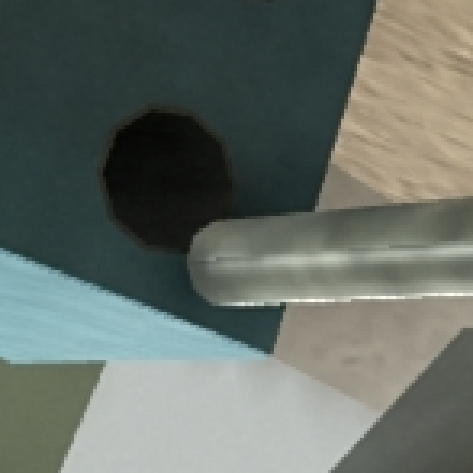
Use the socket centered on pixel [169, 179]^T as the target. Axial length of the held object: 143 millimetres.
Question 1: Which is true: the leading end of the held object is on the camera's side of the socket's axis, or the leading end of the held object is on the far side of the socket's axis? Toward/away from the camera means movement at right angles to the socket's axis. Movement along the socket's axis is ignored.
Far side

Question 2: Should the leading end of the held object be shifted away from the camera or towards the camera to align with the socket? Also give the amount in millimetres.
Towards, 5 mm
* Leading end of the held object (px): [224, 263]
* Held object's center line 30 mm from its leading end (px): [420, 249]
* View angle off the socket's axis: 33 degrees
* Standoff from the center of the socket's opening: 1 mm
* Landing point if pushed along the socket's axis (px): [220, 263]
